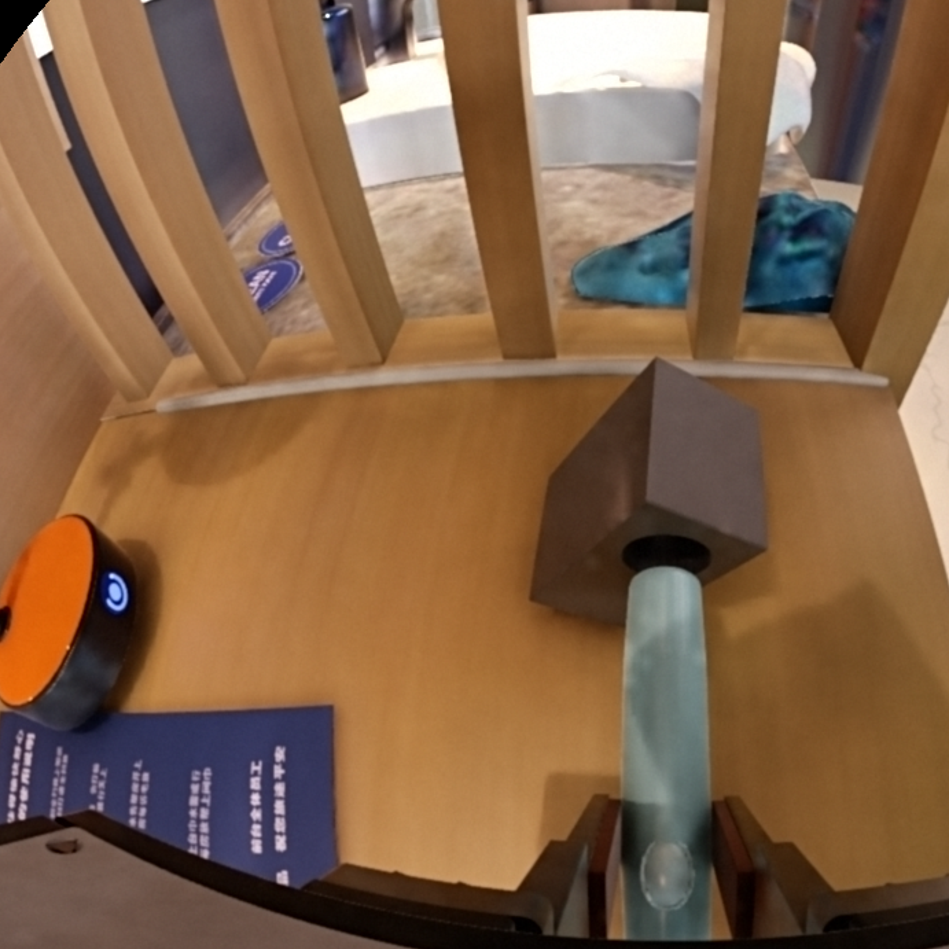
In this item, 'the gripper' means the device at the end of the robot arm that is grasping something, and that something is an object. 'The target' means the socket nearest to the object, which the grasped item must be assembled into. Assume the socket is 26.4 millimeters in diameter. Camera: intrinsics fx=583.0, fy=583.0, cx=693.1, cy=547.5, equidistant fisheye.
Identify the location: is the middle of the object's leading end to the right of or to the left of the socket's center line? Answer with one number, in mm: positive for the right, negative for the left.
-0.2
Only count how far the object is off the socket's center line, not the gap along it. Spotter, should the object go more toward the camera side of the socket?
No
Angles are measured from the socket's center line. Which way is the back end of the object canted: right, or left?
It's canted right.
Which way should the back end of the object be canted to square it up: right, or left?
It should be canted left.
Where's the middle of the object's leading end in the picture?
[665, 579]
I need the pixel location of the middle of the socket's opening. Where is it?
[666, 558]
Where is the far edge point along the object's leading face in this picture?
[664, 593]
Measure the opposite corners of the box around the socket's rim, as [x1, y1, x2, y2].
[621, 534, 712, 578]
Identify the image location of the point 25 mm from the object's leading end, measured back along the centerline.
[665, 664]
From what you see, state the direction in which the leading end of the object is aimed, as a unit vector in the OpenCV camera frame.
[-0.02, -0.87, 0.49]
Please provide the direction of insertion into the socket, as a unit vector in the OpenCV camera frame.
[0.01, -0.87, 0.49]
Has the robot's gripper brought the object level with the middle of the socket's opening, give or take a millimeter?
No
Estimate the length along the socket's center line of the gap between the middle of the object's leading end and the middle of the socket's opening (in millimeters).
8.4
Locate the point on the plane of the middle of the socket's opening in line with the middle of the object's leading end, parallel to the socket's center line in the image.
[666, 552]
